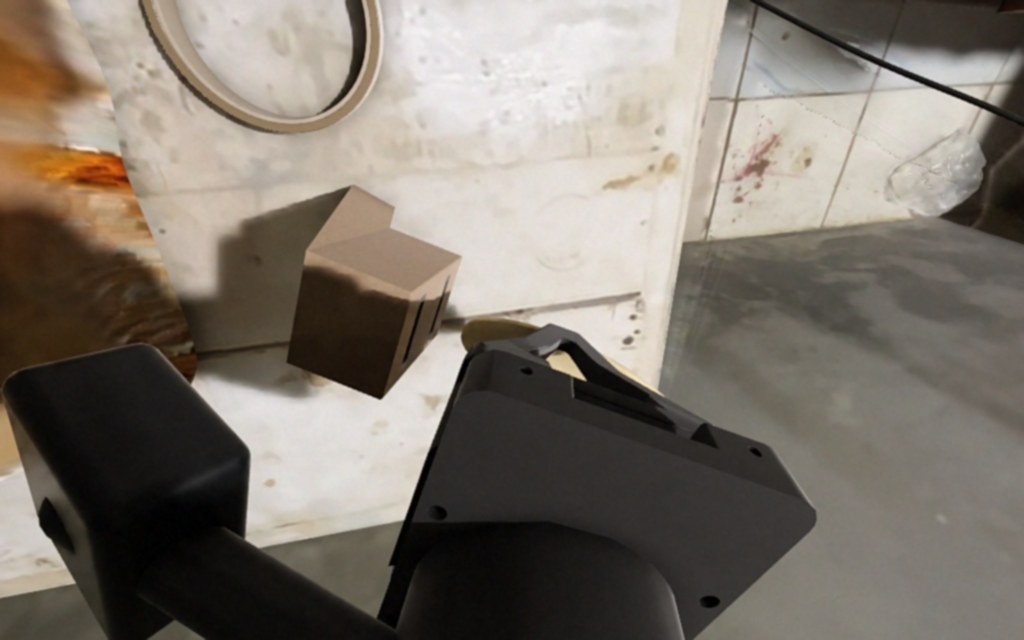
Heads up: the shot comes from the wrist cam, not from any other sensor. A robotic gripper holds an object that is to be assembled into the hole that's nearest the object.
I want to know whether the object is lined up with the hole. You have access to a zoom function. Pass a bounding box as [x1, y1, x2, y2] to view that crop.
[350, 220, 540, 410]
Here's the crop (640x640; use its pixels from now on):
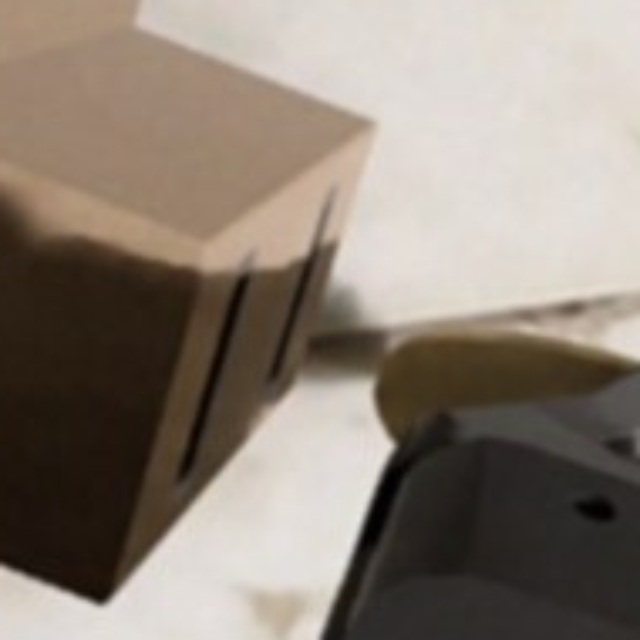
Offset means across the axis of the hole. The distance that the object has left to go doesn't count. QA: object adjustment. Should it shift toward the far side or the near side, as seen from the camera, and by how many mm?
Near side, 5 mm
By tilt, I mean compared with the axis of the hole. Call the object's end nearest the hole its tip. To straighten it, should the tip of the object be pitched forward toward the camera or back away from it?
The tip should be pitched forward toward the camera.
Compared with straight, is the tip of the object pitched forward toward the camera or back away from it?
The tip is pitched back away from the camera.
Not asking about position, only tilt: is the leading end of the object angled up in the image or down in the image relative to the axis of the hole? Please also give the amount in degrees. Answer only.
up, 2.6 degrees
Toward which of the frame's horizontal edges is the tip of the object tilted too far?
Toward the top edge
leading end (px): (380, 370)
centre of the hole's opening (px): (212, 381)
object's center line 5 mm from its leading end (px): (416, 386)
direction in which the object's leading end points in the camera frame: [-0.91, -0.41, 0.05]
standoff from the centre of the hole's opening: 0.018 m
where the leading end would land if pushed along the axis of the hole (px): (248, 318)
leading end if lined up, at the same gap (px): (349, 435)
